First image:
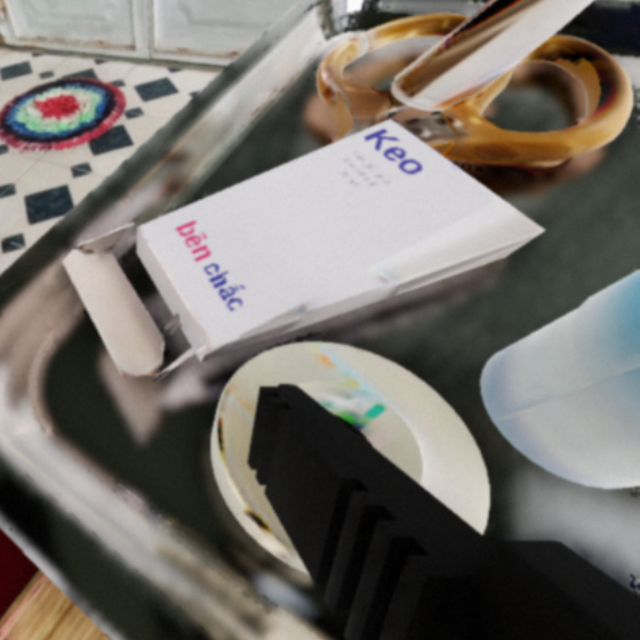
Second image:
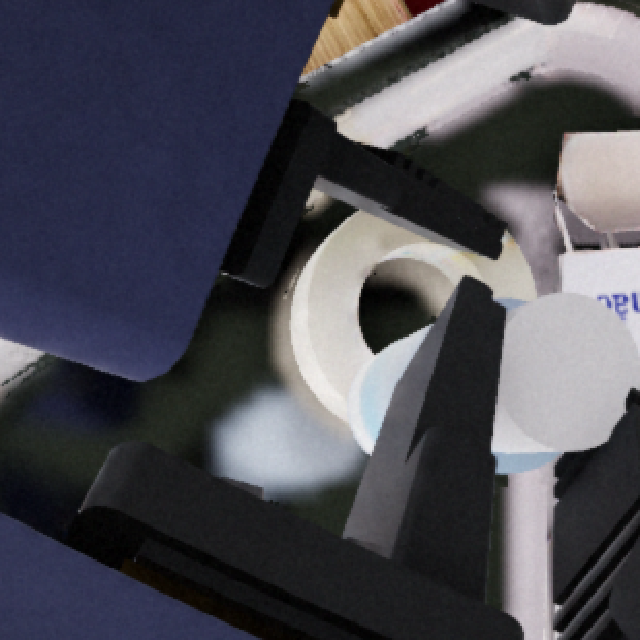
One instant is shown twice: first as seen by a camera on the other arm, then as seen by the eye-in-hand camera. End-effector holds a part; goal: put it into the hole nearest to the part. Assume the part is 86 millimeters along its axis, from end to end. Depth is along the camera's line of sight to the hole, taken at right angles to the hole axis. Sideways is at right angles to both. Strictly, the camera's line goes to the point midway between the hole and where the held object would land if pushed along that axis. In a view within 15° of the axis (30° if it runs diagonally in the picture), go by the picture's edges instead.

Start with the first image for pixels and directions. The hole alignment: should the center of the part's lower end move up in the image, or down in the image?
Up
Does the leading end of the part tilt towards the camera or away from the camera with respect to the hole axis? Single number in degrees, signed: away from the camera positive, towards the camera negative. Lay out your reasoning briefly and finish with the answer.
If it were straight, the part would be seen about 45° from end-on
It's seen about 47° from end-on
Its back end leans 47 - 45 = 2° away from the camera, so its leading end points towards the camera
Answer: -2
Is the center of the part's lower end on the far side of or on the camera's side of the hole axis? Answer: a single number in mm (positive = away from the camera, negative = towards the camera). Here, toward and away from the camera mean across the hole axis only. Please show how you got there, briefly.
The first image: leading end at (565, 409), hole at (341, 442)
The second image: leading end at (405, 408), hole at (424, 310)
Let g be the gap along the axis, d the offset away from the first image's camera, and s the offset downward in the first image
s ≈ 11.2 mm
In the first image it looks 25.6 mm out along the axis: 0.45 g + 0.88 d - 0.12 s = 25.6
In the second image it looks -10.7 mm out along the axis: 0.32 g - 0.38 d - 0.87 s = -10.7
Solving: g = 20.8 mm, d = 20.0 mm
Answer: 20.0
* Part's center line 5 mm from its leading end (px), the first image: (601, 397)
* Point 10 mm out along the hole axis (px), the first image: (361, 426)
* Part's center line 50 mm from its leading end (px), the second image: (480, 391)
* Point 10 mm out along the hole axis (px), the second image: (440, 302)
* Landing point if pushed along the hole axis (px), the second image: (376, 414)
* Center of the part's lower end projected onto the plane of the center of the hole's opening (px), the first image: (471, 448)
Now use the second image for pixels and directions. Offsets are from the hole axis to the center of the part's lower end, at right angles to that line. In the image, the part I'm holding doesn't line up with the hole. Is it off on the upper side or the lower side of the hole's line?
lower
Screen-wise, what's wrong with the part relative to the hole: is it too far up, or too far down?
It's too far down on the screen.
